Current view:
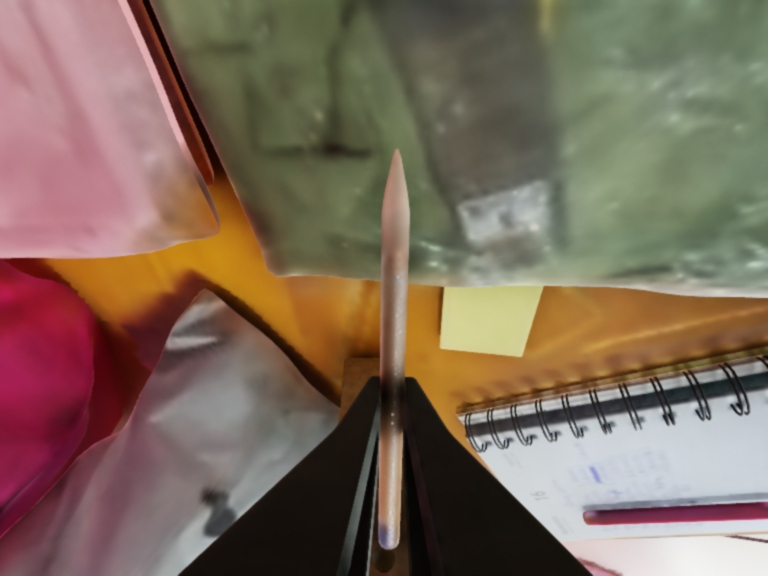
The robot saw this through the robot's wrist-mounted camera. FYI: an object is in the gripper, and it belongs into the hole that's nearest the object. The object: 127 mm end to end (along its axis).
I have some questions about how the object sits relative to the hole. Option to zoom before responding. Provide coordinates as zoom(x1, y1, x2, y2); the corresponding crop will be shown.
zoom(330, 436, 470, 576)
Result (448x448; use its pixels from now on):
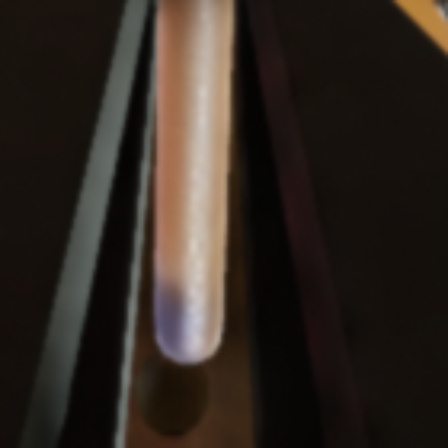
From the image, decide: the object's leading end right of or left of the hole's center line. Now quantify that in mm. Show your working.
Leading end at (188, 341), hole at (171, 390)
Gap along the axis ≈ 3.7 mm
Pushed straight in, it lands at (188, 352)
Its miss has a component of 16.3 px right
Scale that way ≈ 9.27 px/mm
Offset = 16.3 / 9.27 = 1.8 mm
=> Right, 1.8 mm
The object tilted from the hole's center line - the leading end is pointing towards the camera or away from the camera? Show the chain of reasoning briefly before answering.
If it were straight, the object would be seen about 16° from end-on
It's seen about 39° from end-on
Its back end leans 39 - 16 = 23° away from the camera, so its leading end points towards the camera
=> Towards
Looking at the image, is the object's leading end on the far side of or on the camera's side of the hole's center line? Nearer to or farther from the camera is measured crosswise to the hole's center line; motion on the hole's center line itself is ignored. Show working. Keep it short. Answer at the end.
Leading end at (188, 341), hole at (171, 390)
Gap along the axis ≈ 3.7 mm
Pushed straight in, it lands at (188, 352)
Its miss has a component of 38.0 px away from the camera
Scale that way ≈ 10.95 px/mm
Offset = 38.0 / 10.95 = 3.5 mm
=> Far side
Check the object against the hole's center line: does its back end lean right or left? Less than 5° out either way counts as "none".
none
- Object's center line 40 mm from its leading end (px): (194, 31)
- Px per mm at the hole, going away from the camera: 11.2
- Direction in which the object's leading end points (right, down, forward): [-0.01, 0.96, 0.29]
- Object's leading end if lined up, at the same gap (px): (171, 379)
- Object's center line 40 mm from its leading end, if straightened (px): (189, 182)
